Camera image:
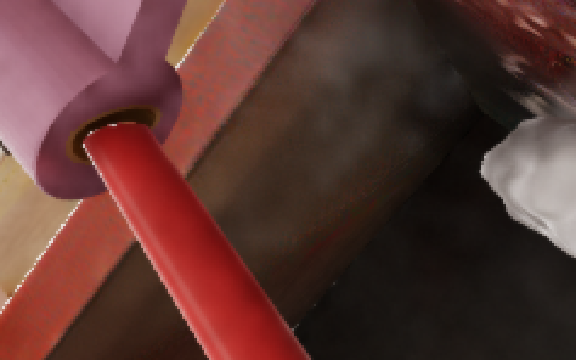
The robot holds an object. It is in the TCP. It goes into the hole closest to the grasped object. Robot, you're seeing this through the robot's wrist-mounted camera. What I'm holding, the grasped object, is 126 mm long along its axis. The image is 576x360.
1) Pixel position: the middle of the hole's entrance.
(114, 134)

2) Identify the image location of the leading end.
(112, 133)

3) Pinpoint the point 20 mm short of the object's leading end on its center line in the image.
(169, 219)

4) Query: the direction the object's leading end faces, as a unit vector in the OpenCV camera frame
[-0.55, -0.75, 0.38]

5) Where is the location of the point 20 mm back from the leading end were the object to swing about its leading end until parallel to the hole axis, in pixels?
(181, 206)

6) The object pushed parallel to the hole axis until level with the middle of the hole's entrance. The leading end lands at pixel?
(106, 127)

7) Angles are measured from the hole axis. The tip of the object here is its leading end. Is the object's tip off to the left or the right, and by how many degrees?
The right, 8°

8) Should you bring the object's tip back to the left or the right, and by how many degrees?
The left, 8°

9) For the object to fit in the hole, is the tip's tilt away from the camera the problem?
No

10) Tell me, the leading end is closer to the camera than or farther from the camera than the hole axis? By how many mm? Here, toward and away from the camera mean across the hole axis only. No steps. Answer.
3.7 mm closer

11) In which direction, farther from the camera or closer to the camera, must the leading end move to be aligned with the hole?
Farther
